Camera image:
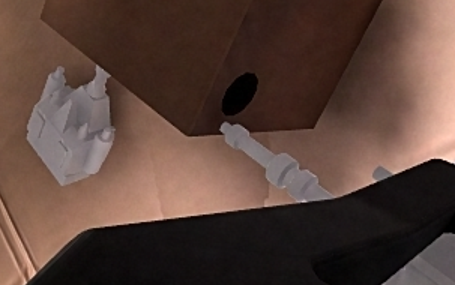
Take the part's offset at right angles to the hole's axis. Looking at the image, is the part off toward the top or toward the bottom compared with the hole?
It's off toward the bottom of the image.
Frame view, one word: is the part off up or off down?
down
